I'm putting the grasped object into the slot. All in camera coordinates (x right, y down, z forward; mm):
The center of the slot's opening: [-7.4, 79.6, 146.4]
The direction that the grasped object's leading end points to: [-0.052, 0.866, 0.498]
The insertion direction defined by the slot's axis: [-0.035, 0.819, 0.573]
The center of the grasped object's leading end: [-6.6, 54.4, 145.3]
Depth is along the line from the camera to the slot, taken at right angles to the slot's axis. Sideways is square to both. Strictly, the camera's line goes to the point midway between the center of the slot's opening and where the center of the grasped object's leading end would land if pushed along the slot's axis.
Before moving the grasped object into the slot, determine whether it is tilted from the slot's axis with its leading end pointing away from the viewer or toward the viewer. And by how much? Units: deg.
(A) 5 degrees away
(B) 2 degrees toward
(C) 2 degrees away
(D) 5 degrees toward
D
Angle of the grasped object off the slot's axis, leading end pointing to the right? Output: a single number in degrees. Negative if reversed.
-1
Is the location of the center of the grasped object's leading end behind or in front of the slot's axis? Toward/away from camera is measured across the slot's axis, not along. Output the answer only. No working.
behind
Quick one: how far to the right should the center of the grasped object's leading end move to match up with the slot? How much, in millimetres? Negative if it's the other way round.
-0.4
